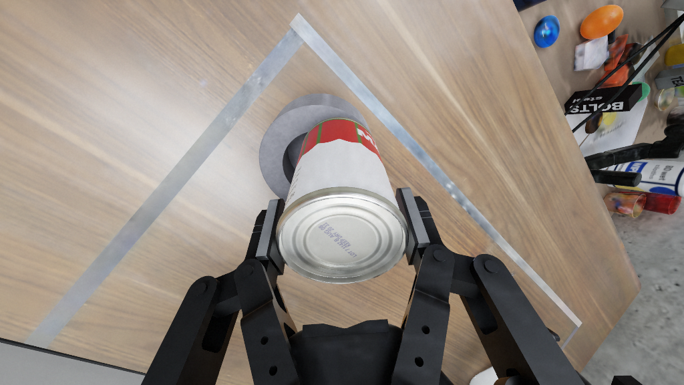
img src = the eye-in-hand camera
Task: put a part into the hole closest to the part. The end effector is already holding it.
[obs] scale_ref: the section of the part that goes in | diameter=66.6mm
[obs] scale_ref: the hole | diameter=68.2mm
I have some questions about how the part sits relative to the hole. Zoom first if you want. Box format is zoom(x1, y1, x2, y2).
zoom(230, 40, 490, 300)
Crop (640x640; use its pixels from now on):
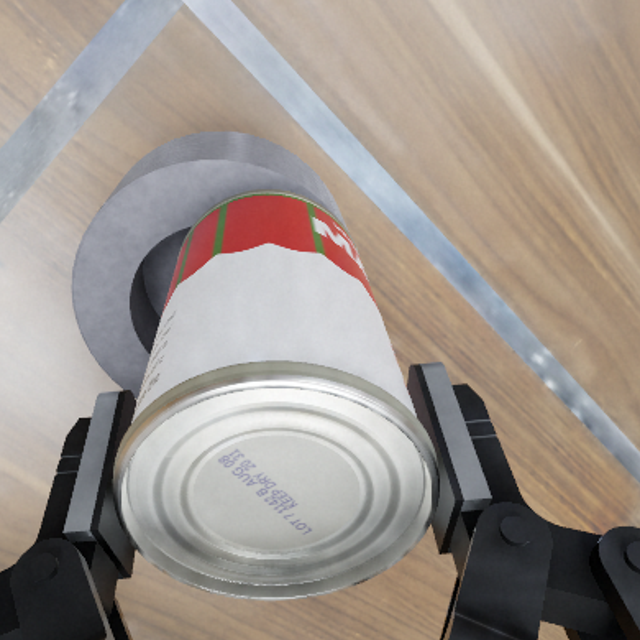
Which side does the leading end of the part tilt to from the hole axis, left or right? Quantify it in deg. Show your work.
Leading end at (269, 283)
50 mm back along its center line: (272, 364)
If it were straight, that would be at (274, 359)
The difference has a component of 1.9 px left
At about 3.56 px/mm, that's 1.9 / 3.56 = 0.5 mm
Its back end leans asin(0.5 / 50) = 1° that way, so its leading end points right
So: 1 deg right
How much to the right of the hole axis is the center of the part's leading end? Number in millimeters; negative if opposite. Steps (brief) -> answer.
Leading end at (269, 283), hole at (221, 313)
Gap along the axis ≈ 3.3 mm
Pushed straight in, it lands at (269, 279)
Its miss has a component of 47.1 px right
Scale that way ≈ 2.72 px/mm
Offset = 47.1 / 2.72 = 17.3 mm
So: +17.3
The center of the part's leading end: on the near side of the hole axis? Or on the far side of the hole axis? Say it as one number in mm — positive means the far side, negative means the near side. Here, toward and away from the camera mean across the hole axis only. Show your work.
Leading end at (269, 283), hole at (221, 313)
Gap along the axis ≈ 3.3 mm
Pushed straight in, it lands at (269, 279)
Its miss has a component of 35.4 px to the near side
Scale that way ≈ 2.47 px/mm
Offset = 35.4 / 2.47 = 14.3 mm
So: -14.3
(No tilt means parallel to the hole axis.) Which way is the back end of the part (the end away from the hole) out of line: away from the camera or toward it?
Away from the camera
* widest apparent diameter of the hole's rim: 182 px
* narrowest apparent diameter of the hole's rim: 162 px
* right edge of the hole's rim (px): (311, 315)
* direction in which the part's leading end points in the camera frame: [-0.03, -0.59, 0.81]
